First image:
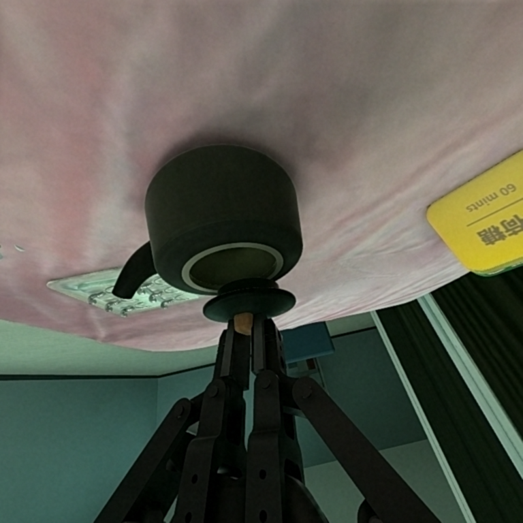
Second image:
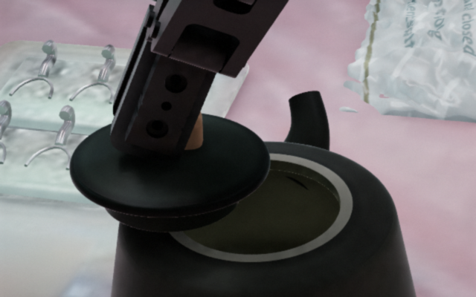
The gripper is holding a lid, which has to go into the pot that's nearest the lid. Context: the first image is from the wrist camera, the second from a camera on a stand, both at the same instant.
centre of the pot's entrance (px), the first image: (234, 272)
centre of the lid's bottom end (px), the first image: (248, 291)
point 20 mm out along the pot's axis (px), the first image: (239, 305)
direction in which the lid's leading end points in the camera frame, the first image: [-0.13, -0.86, 0.50]
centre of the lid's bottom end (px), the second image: (171, 196)
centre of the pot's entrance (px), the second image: (256, 204)
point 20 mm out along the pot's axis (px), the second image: (253, 149)
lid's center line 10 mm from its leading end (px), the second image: (170, 167)
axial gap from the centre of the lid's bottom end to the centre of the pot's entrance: 3.1 mm
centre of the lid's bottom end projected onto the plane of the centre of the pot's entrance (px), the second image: (172, 204)
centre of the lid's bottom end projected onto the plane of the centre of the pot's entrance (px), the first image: (247, 287)
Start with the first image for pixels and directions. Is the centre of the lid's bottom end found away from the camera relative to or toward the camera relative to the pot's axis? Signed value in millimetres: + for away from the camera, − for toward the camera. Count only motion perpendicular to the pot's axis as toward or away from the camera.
25.0
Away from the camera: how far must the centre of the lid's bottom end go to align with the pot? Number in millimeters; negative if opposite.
-25.0
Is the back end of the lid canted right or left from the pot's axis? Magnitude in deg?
4° left
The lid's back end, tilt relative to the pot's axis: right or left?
left
